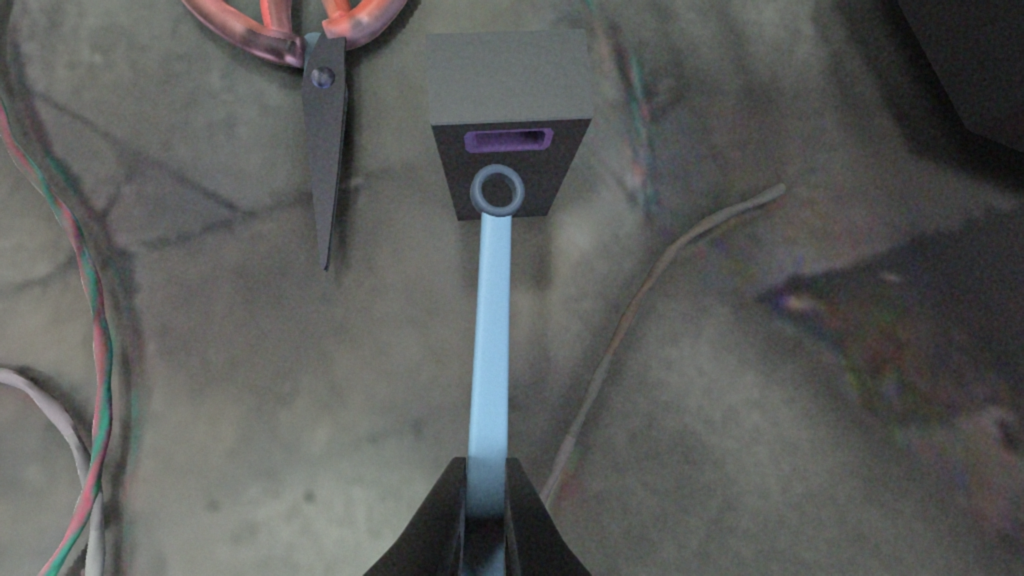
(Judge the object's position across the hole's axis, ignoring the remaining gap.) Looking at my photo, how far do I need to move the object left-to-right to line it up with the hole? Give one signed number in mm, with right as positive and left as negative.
+3.1 mm
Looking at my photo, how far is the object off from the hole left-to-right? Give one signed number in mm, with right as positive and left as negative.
-3.1 mm
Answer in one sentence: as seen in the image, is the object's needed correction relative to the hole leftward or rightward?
Its needed correction is rightward.
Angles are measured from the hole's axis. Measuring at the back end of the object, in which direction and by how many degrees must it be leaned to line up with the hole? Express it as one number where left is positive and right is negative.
-6°
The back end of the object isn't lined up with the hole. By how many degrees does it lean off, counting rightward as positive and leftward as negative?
-6°
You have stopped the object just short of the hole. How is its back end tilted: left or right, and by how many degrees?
Left, 6°
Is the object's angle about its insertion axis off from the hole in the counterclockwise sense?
No.
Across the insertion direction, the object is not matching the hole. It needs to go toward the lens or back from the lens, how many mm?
Toward the lens, 1.9 mm.
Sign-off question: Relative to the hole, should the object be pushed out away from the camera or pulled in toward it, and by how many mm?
In toward the camera, 1.9 mm
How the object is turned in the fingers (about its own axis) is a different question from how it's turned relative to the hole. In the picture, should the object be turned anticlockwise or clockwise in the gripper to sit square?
anticlockwise
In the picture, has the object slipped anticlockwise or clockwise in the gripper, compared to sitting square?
clockwise
